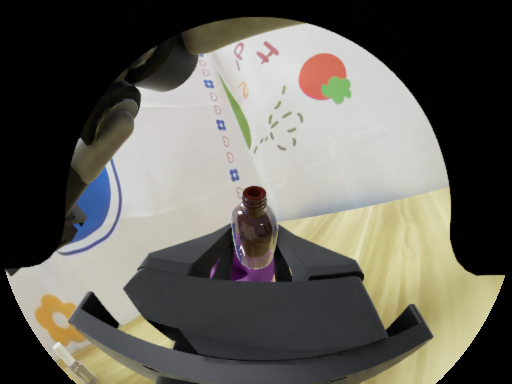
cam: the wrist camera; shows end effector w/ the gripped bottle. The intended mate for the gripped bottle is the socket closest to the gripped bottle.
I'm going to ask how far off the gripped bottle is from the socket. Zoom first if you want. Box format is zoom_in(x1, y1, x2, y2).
zoom_in(150, 110, 340, 300)
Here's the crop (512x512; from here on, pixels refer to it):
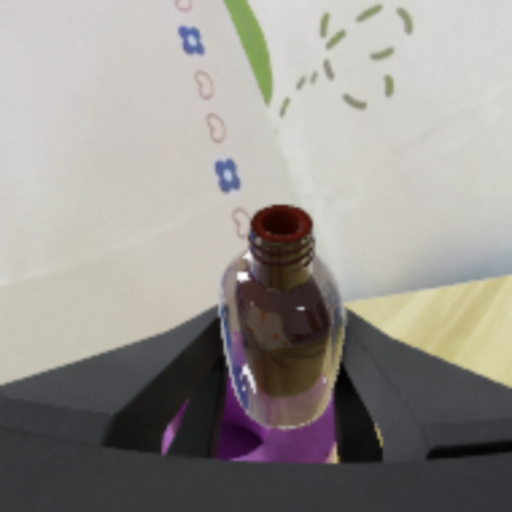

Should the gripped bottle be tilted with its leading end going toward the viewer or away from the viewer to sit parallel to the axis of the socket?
Toward

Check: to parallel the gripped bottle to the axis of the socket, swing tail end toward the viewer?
No

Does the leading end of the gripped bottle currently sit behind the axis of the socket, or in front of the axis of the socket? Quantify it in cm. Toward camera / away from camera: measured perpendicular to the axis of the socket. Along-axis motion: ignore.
0.21 cm in front

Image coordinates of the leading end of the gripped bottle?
(280, 379)

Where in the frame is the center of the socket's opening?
(218, 408)

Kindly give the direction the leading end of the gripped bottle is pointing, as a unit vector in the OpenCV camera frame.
[-0.01, 0.79, 0.61]

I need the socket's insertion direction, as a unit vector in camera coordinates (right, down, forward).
[-0.01, 0.87, 0.49]

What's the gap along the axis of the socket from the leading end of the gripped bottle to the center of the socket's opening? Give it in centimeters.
1.35 cm

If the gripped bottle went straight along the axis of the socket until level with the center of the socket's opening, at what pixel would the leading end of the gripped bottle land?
(280, 410)
